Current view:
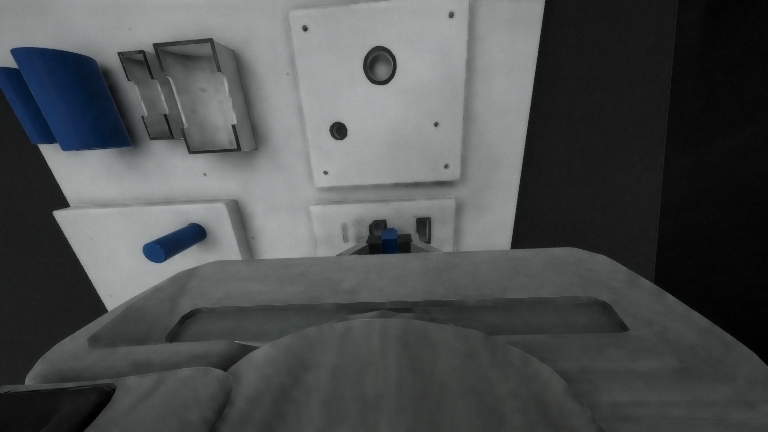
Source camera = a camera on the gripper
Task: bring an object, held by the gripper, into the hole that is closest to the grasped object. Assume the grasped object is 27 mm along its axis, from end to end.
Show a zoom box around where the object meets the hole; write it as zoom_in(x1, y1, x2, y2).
zoom_in(330, 200, 430, 300)
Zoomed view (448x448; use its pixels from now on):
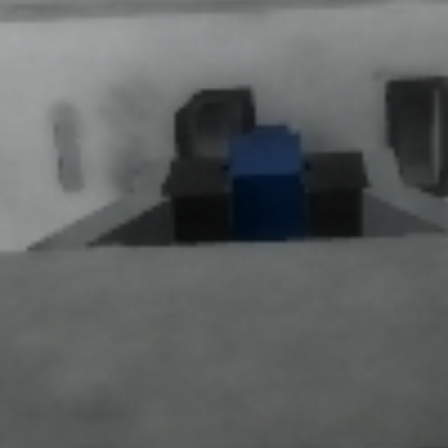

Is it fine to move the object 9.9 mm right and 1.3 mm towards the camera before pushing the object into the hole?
No. That move goes the wrong way. Move the object 9.9 mm left and 1.3 mm towards the camera. Then guide it straight in.
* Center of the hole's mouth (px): [217, 148]
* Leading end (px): [269, 167]
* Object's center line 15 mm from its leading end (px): [269, 203]
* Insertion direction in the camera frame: [0.04, -0.33, 0.94]
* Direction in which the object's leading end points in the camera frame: [0.03, -0.31, 0.95]
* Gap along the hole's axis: 3.5 mm
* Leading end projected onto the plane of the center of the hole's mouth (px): [270, 159]
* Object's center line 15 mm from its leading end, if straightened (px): [268, 206]
